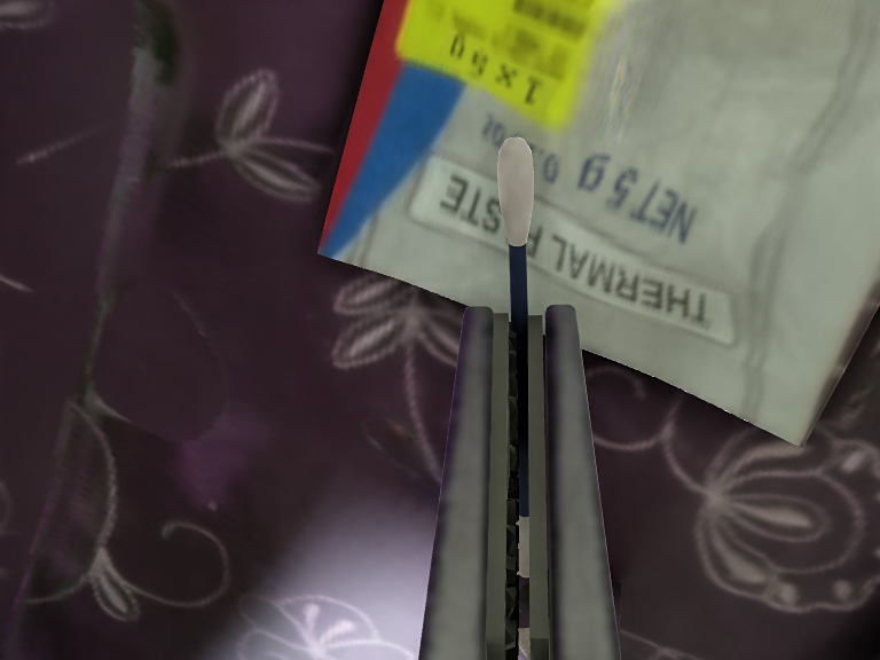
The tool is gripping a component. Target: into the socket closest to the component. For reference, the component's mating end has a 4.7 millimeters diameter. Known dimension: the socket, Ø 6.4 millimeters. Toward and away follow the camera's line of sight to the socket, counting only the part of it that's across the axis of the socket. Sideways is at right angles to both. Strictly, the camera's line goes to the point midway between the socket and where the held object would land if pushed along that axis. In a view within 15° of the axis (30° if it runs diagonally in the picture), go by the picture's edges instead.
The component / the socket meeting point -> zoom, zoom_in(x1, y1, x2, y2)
zoom_in(400, 450, 610, 660)
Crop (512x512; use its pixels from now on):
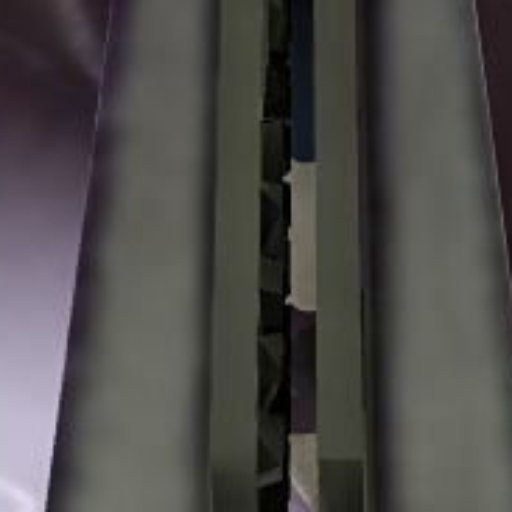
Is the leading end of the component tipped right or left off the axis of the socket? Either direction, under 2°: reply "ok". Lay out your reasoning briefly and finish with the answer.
Leading end at (309, 302)
20 mm back along its center line: (303, 95)
If it were straight, that would be at (188, 111)
The difference has a component of 105.3 px right
At about 15.5 px/mm, that's 105.3 / 15.5 = 6.8 mm
Its rear end leans asin(6.8 / 20) = 20° that way, so its leading end points left
So: left
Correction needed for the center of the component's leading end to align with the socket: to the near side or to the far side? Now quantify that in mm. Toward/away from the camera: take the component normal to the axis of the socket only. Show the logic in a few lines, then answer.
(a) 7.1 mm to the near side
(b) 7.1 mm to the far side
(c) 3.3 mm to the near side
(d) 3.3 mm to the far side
Leading end at (309, 302), socket at (319, 359)
Gap along the axis ≈ 1.6 mm
Pushed straight in, it lands at (318, 317)
Its miss has a component of 35.4 px to the far side
Scale that way ≈ 10.66 px/mm
Offset = 35.4 / 10.66 = 3.3 mm
So: c
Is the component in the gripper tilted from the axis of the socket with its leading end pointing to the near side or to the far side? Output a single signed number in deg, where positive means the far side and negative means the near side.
10
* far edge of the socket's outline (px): (300, 330)
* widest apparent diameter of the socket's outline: 93 px
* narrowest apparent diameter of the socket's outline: 68 px
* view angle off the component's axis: 40°
